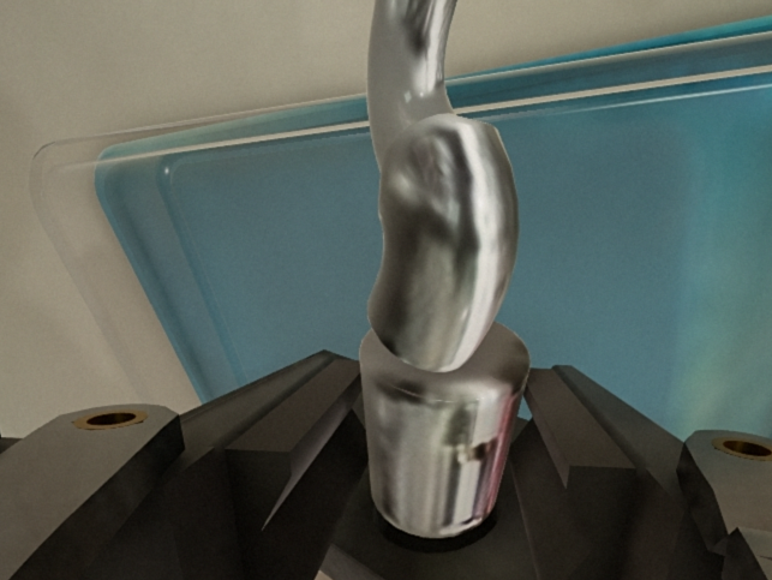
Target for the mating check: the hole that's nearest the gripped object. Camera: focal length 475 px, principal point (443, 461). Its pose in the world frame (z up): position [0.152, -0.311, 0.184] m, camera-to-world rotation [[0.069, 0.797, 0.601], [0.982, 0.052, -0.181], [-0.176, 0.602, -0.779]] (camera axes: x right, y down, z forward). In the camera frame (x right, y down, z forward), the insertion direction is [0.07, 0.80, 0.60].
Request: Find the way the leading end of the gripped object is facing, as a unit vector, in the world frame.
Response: [0.98, -0.16, -0.13]
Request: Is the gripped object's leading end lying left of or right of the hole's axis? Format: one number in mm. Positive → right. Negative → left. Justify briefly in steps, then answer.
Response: Leading end at (434, 487), hole at (437, 504)
Gap along the axis ≈ 5.8 mm
Pushed straight in, it lands at (435, 504)
Its miss has a component of 1.2 px left
Scale that way ≈ 3.91 px/mm
Offset = 1.2 / 3.91 = 0.3 mm
So: -0.3
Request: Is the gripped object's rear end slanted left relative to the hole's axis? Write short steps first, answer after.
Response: Leading end at (434, 487)
50 mm back along its center line: (450, 299)
If it were straight, that would be at (412, 281)
The difference has a component of 34.6 px right
At about 5.58 px/mm, that's 34.6 / 5.58 = 6.2 mm
Its rear end leans asin(6.2 / 50) = 7° that way, so its leading end points left
So: no
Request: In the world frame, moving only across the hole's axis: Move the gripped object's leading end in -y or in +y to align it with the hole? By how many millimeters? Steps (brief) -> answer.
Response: Move right ≈ 0.3 mm, along [0.00, 0.97, -0.25]
Move away from the camera ≈ 0.0 mm, along [0.00, -0.25, -0.97]
y: 0.3 × 0.97 + 0.0 × -0.25 = 0.3 mm
So: +y, 0.3 mm
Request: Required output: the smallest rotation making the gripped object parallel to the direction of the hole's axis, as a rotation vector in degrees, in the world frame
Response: [0, -8, 9]
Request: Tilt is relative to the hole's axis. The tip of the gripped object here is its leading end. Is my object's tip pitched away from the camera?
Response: Yes.
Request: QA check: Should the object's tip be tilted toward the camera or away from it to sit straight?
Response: The tip should be tilted 10° toward the camera.
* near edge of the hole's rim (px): (442, 553)
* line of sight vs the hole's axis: 48°
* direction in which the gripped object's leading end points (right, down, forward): [-0.07, 0.69, 0.72]
